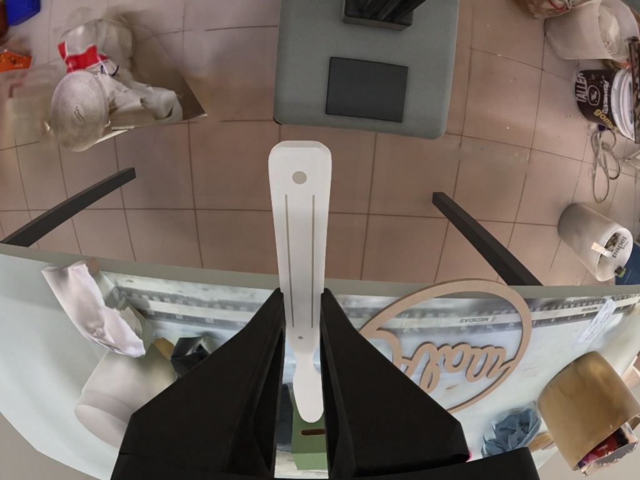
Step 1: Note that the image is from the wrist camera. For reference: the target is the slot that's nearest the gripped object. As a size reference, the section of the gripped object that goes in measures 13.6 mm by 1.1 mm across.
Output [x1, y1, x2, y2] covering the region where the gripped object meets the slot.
[270, 340, 370, 440]
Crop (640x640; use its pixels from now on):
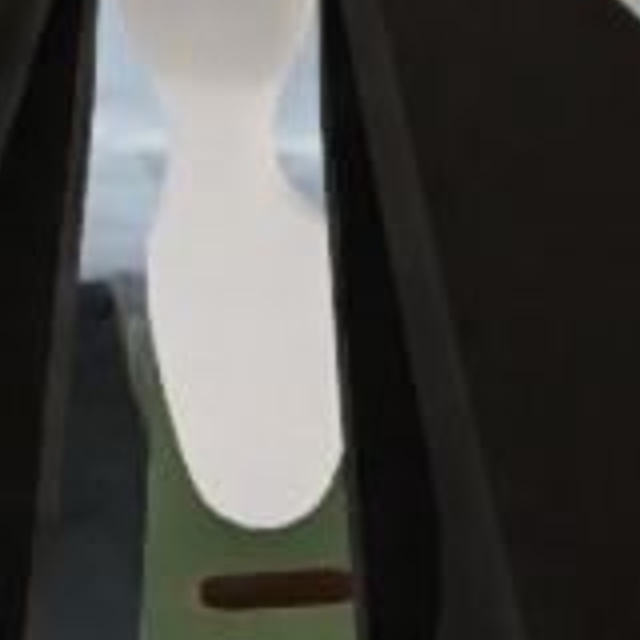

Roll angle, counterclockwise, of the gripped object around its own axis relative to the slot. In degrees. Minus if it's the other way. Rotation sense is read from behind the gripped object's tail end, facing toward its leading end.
-2

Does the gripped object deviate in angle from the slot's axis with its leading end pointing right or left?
Left

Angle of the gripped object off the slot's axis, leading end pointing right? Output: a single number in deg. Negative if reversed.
-4

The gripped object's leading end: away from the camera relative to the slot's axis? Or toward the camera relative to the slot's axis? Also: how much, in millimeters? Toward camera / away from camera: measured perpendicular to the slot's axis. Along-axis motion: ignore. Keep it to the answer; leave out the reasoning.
0.0 mm

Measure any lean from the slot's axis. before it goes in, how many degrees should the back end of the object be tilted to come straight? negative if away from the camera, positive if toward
-14°

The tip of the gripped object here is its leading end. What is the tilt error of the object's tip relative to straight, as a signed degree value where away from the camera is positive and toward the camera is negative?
+14°
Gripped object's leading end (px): [261, 522]
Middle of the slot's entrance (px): [277, 589]
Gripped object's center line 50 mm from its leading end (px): [259, 348]
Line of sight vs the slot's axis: 30°
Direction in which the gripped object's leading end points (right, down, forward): [-0.02, 0.78, 0.62]
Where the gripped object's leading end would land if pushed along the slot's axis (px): [276, 590]
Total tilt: 14°
